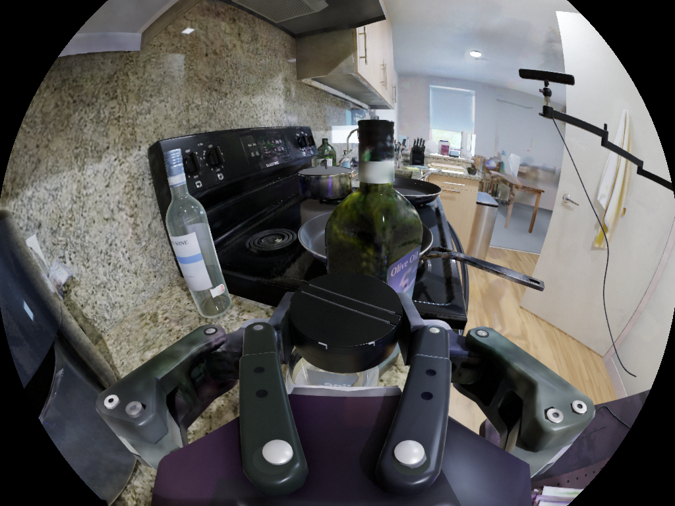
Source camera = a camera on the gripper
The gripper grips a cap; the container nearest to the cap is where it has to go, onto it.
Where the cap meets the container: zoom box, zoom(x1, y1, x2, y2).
zoom(290, 230, 490, 430)
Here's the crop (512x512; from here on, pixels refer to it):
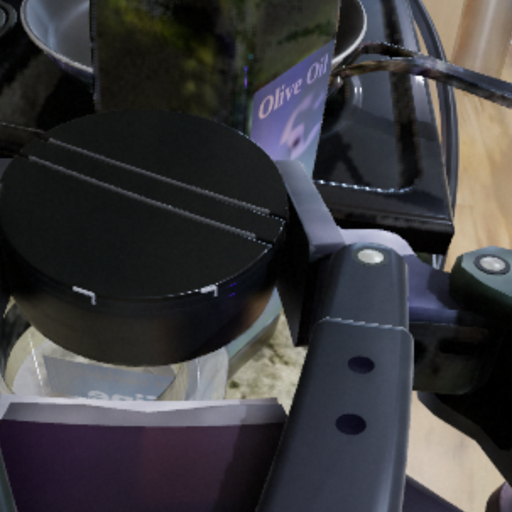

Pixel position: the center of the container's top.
(89, 339)

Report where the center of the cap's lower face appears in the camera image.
(141, 257)

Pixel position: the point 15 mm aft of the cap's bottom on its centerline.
(142, 204)

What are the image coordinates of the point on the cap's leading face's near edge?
(155, 368)

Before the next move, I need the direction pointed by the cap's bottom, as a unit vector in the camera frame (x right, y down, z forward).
[0.02, 0.89, 0.46]

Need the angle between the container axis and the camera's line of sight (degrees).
35

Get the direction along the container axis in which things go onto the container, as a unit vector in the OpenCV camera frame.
[0.03, 0.88, 0.48]

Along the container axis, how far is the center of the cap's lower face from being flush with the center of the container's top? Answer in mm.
36 mm

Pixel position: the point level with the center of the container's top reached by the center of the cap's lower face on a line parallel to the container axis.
(142, 351)

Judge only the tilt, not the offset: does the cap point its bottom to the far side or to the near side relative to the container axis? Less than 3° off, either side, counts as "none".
none

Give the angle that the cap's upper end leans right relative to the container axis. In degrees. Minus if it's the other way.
+1

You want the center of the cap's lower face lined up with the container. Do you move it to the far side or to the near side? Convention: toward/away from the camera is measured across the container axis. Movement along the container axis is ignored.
Far side

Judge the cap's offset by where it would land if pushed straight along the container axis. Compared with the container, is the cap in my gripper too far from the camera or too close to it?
It's too close to the camera.
